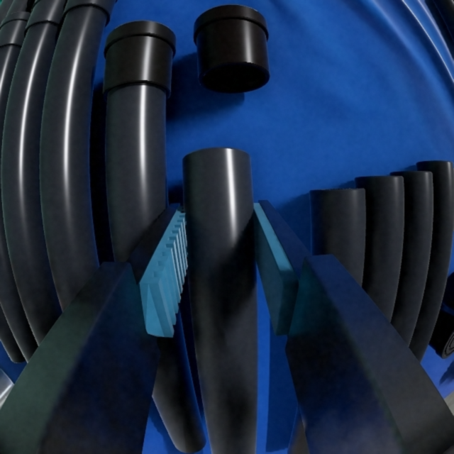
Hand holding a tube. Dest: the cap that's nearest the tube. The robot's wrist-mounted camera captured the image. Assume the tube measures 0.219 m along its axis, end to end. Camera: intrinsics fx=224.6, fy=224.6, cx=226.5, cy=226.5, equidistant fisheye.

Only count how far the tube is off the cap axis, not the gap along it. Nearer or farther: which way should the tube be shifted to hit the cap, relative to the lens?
Farther
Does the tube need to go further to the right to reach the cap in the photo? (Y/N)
Y
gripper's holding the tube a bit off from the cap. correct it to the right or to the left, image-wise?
to the right
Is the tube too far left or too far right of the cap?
left
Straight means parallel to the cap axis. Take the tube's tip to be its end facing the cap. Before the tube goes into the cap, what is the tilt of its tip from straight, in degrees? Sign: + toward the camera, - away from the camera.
-9°
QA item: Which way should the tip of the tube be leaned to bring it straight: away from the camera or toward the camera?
The tip should be leaned 9° toward the camera.
